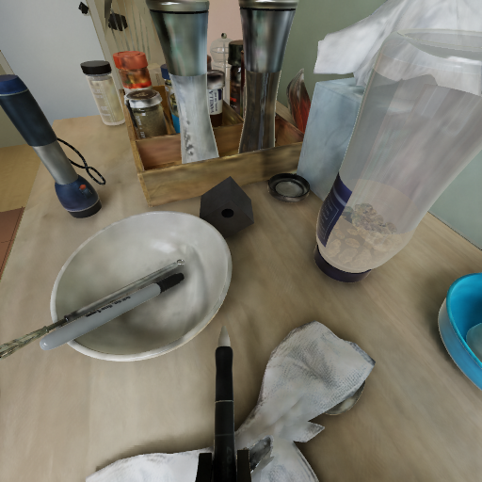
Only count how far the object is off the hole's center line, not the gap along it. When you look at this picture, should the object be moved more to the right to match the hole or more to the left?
right
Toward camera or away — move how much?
2.8 mm away from the camera.
